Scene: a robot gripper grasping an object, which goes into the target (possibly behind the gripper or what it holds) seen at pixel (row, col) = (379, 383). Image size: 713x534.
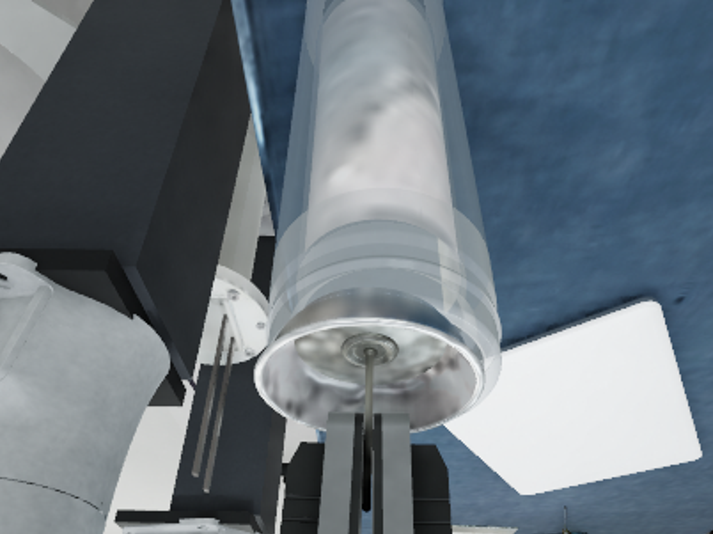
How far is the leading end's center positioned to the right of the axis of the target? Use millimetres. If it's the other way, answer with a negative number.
-3.2
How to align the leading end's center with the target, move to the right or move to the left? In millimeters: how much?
Right, 3.2 mm
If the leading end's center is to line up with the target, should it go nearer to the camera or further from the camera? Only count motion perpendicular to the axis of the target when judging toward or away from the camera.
Further
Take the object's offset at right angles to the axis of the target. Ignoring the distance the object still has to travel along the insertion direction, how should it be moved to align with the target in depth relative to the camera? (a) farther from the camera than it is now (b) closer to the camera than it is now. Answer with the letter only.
a
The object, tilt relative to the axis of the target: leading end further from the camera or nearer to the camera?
Nearer
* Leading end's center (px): (370, 331)
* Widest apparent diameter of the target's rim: 203 px
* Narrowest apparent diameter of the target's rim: 117 px
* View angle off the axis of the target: 55°
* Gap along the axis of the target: 5.0 mm
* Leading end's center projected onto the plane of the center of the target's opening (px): (370, 314)
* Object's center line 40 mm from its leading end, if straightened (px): (367, 501)
